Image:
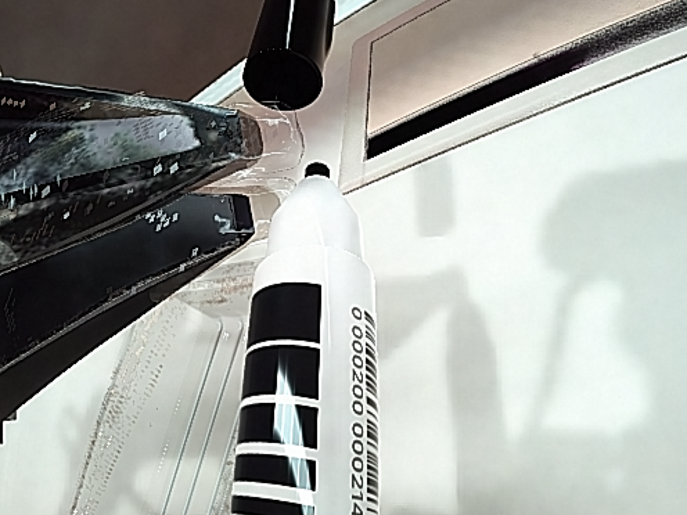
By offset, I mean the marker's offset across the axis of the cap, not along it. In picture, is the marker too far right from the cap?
Yes
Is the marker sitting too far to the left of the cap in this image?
No
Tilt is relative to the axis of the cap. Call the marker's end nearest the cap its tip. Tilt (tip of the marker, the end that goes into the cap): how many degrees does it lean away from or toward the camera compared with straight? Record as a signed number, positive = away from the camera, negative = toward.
5.4°
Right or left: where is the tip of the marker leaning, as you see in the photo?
left
